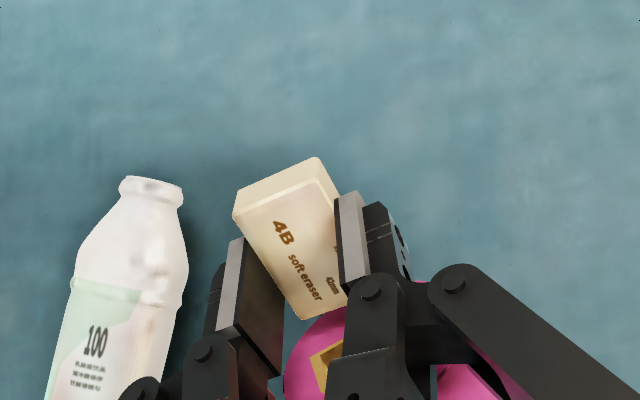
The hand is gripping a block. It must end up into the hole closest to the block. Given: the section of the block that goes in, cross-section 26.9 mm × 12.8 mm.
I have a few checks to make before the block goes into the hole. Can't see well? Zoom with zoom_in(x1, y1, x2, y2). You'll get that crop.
zoom_in(260, 50, 610, 400)
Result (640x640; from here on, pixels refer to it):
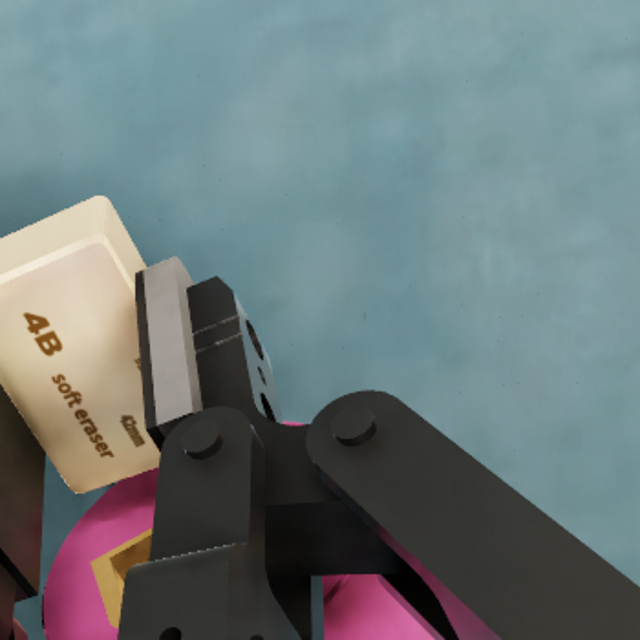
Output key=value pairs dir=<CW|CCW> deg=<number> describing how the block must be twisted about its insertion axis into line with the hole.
dir=CCW deg=16
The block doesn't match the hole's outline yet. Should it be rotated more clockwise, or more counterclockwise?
It should be rotated more counterclockwise.
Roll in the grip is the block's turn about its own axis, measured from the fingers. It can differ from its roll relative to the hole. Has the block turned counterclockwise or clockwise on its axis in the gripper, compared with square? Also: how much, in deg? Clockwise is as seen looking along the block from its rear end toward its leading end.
0°
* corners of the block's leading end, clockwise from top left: (80, 452), (219, 398), (224, 447), (77, 502)
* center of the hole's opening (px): (200, 539)
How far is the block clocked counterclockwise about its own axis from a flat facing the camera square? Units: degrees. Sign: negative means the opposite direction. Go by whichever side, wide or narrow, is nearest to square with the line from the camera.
-20
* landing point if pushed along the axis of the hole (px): (165, 477)
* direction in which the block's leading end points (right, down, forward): [0.45, 0.76, 0.46]
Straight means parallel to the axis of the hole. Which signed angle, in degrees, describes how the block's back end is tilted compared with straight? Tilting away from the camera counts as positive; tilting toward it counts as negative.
-4°
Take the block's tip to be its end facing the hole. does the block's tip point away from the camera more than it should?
yes
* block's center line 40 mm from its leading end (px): (33, 266)
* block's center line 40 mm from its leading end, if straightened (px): (37, 256)
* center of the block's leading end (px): (149, 450)
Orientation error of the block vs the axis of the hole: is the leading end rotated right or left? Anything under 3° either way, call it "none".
none
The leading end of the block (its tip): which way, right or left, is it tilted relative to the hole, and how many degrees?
Right, 2°
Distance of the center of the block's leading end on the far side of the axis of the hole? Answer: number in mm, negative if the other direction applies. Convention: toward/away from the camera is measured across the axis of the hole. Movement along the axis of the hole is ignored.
+20.0
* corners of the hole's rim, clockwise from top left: (108, 558), (267, 469), (299, 518), (128, 614)
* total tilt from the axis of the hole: 5°
